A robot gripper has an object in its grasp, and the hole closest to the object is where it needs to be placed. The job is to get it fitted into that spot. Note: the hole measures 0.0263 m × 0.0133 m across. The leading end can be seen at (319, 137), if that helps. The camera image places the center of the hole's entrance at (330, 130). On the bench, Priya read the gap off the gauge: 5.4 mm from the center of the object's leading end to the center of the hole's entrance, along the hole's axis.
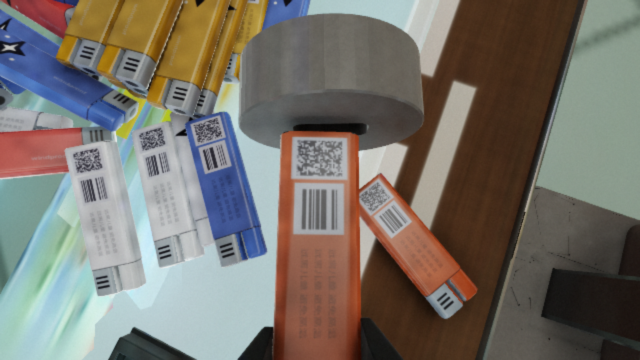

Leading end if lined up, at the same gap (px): (330, 144)
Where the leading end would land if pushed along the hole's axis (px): (319, 121)
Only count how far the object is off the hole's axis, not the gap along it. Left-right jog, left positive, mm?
-4 mm
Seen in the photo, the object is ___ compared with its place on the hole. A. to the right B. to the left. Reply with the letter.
B
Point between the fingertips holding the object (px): (316, 338)
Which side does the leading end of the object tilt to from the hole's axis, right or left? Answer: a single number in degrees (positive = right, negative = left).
1
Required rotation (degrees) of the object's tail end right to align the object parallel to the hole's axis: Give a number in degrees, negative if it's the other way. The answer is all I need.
1
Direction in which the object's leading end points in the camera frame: [0.01, -0.97, 0.23]
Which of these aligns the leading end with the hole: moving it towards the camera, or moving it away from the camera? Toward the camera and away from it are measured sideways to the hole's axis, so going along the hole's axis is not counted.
Away
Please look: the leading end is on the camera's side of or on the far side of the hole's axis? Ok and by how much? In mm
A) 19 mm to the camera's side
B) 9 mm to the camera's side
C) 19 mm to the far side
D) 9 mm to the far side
B
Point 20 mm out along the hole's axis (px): (331, 185)
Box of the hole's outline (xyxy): [291, 122, 370, 136]
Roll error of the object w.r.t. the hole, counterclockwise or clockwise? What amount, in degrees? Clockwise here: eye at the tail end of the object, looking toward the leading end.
Clockwise, 3 deg
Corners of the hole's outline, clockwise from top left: (291, 124), (370, 122), (365, 135), (295, 136)
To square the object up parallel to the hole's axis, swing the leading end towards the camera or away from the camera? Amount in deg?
Towards, 2 deg
